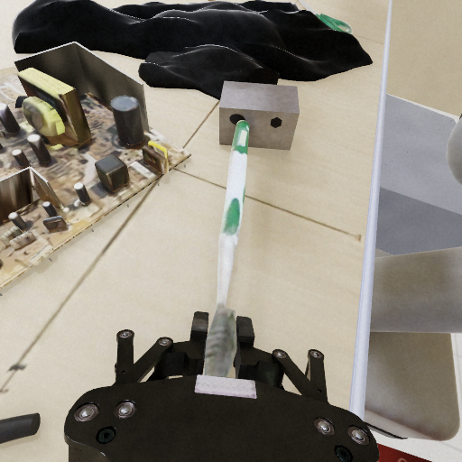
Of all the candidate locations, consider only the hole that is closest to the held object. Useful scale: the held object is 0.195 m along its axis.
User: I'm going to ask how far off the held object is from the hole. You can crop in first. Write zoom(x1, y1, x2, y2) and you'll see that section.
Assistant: zoom(180, 80, 280, 180)
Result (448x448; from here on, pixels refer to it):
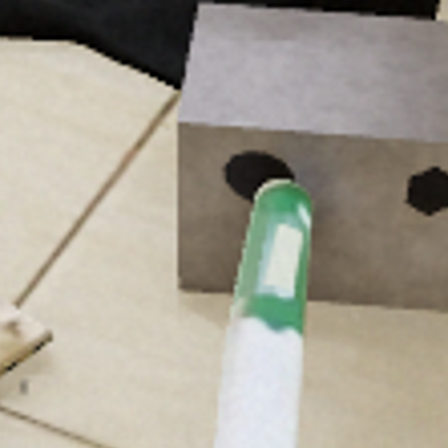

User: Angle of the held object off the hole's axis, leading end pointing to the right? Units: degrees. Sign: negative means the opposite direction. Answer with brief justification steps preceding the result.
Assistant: Leading end at (284, 200)
50 mm back along its center line: (261, 387)
If it were straight, that would be at (266, 383)
The difference has a component of 4.3 px to the left
At about 5.99 px/mm, that's 4.3 / 5.99 = 0.7 mm
Its rear end leans asin(0.7 / 50) = 1° that way, so its leading end points to the right
Final answer: 1

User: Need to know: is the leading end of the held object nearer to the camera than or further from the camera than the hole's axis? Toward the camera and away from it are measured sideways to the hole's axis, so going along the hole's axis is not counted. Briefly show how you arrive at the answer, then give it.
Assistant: Leading end at (284, 200), hole at (259, 178)
Gap along the axis ≈ 3.0 mm
Pushed straight in, it lands at (285, 191)
Its miss has a component of 9.7 px further from the camera
Scale that way ≈ 4.75 px/mm
Offset = 9.7 / 4.75 = 2.0 mm
Final answer: further

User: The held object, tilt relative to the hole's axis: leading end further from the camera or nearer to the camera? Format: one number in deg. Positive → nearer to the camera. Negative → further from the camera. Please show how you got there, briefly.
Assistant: If it were straight, the held object would be seen about 34° from end-on
It's seen about 36° from end-on
Its rear end leans 36 - 34 = 2° further from the camera, so its leading end points nearer to the camera
Final answer: 2

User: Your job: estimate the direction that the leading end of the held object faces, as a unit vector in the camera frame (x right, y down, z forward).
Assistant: [0.10, -0.83, 0.55]

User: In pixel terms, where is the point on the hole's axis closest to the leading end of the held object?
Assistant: (258, 187)
